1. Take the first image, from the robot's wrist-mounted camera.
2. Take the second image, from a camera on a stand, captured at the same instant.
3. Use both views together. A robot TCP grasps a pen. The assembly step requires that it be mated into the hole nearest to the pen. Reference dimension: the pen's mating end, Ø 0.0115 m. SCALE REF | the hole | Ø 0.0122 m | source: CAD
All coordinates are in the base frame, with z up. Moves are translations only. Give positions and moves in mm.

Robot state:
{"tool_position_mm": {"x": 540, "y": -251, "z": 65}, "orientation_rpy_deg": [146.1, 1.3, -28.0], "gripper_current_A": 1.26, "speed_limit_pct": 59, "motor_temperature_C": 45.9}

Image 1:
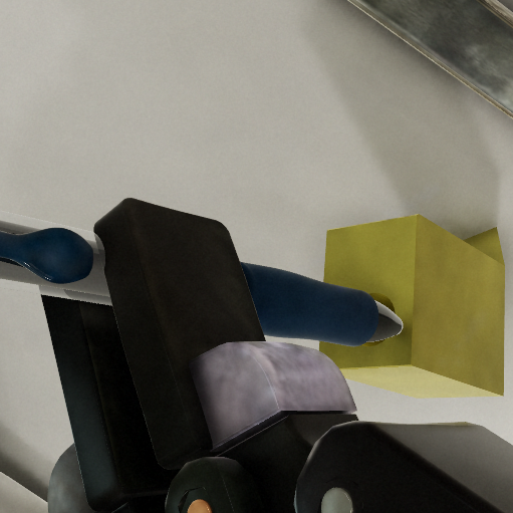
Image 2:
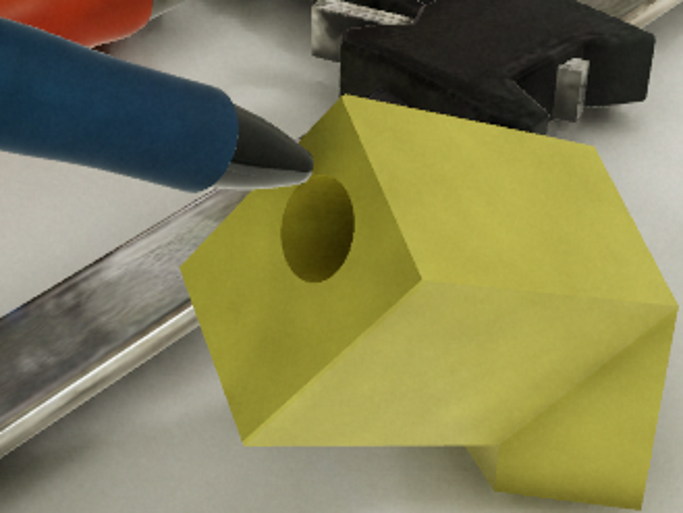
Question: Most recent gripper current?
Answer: 1.26 A
